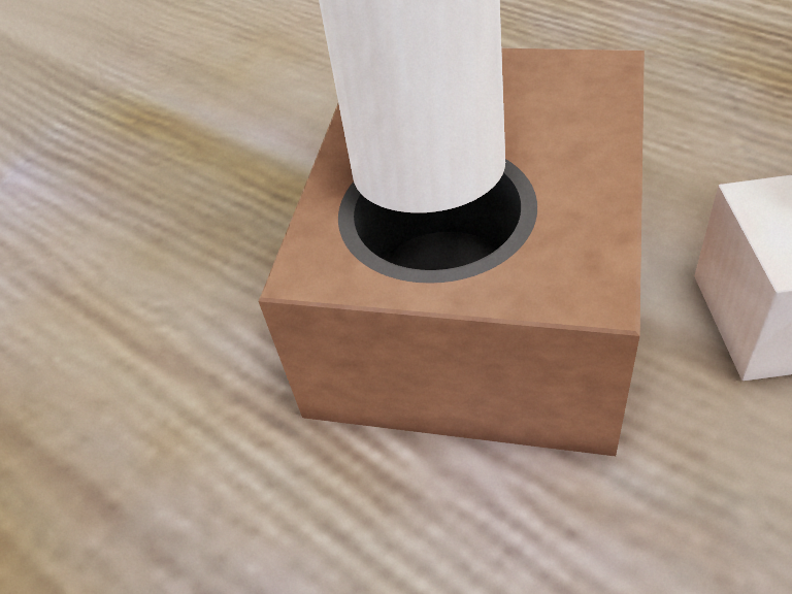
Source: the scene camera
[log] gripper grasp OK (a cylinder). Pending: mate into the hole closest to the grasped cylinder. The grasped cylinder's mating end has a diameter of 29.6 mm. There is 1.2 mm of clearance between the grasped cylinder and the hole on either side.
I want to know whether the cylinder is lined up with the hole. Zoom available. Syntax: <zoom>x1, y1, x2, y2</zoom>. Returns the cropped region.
<zoom>290, 20, 650, 380</zoom>
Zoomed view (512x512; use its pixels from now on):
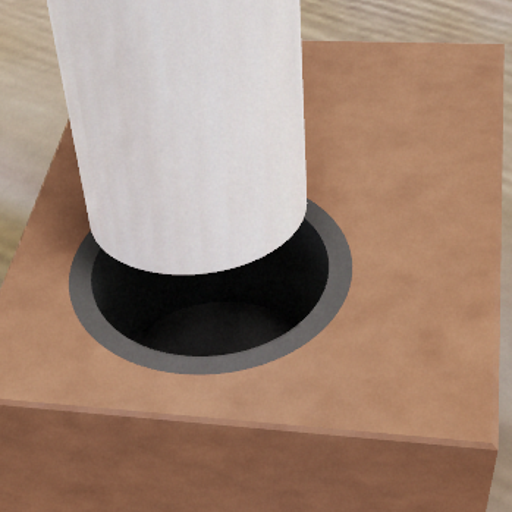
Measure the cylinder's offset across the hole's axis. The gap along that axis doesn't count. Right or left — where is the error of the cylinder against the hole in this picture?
Left
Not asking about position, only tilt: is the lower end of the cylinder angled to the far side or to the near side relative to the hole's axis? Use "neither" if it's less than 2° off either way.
Near side
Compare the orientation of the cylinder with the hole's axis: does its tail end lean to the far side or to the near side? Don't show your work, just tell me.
Far side
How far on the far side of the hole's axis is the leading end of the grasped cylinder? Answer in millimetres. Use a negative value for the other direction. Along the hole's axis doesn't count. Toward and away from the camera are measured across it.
+7.1
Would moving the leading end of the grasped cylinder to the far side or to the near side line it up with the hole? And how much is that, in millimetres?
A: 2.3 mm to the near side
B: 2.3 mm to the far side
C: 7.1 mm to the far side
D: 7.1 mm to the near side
D
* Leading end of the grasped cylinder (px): [197, 209]
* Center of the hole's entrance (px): [208, 268]
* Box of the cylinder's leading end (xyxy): [90, 151, 306, 275]
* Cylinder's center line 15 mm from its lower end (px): [186, 111]
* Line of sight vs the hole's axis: 47°
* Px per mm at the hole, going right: 7.4
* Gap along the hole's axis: 4.4 mm
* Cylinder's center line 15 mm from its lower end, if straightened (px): [188, 118]
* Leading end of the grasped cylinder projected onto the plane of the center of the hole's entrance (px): [200, 233]
